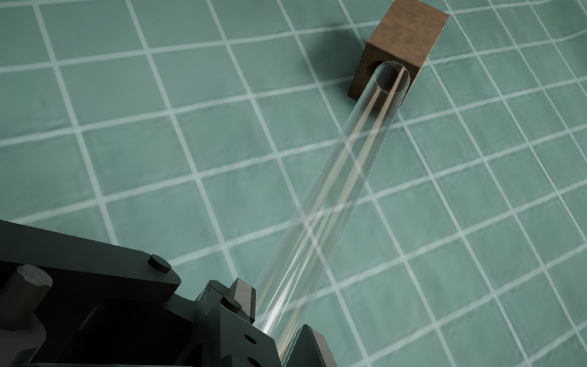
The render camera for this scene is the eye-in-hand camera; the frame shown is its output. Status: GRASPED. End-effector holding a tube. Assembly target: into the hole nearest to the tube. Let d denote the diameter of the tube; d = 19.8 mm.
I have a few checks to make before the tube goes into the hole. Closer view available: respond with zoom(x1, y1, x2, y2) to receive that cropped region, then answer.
zoom(260, 0, 450, 190)
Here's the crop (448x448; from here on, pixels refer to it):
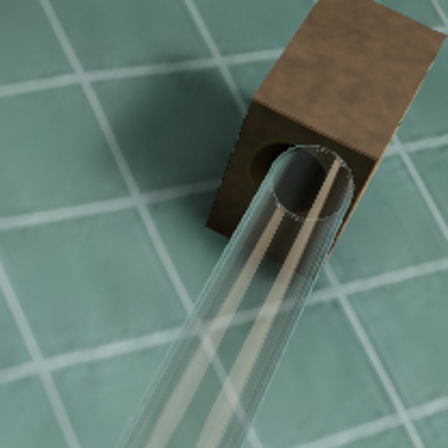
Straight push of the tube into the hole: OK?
No. Tilt the tube's rear end 13.2° away from the camera, pivoting on its leading end. Move the tube 5.2 mm left and 15.4 mm away from the camera. Then slide it straight in.
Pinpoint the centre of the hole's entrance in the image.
(289, 178)
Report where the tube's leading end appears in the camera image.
(310, 184)
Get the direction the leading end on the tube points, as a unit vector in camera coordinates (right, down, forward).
[0.37, -0.61, 0.70]
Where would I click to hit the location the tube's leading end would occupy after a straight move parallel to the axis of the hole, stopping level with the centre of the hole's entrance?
(332, 146)
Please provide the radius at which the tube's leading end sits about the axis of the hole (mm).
16.3 mm
